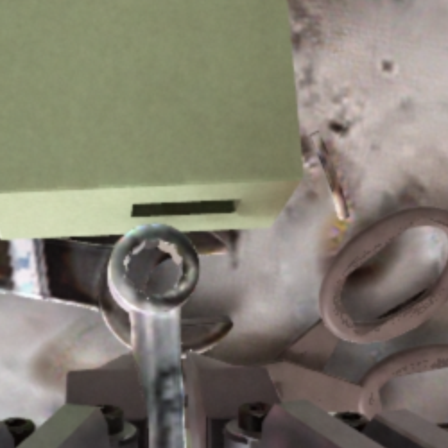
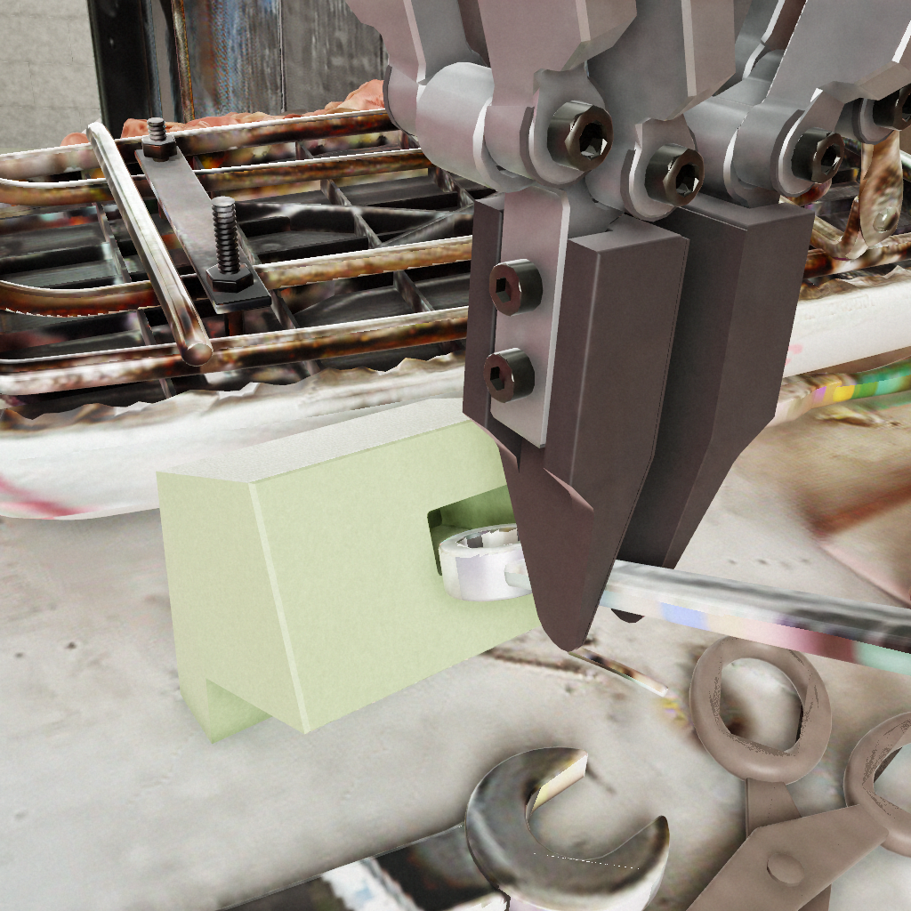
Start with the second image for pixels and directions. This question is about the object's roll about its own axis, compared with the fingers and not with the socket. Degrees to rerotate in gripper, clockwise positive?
-3°
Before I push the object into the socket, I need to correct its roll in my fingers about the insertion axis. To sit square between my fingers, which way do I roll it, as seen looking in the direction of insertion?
Counterclockwise
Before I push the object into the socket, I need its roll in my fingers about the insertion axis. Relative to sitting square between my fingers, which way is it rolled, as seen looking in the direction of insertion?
Clockwise
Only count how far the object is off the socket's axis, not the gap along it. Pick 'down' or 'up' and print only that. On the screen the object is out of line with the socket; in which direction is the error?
down
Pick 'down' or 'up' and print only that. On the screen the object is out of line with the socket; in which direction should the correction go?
up
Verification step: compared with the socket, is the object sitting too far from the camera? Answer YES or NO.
NO
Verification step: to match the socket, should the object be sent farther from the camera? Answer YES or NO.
YES
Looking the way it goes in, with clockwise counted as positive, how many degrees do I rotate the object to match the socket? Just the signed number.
-3
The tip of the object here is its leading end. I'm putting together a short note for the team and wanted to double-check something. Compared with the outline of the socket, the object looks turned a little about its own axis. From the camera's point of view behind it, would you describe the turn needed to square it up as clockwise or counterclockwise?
Counterclockwise
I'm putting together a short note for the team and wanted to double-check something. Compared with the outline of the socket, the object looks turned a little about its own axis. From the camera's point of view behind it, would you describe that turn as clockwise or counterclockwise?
Clockwise
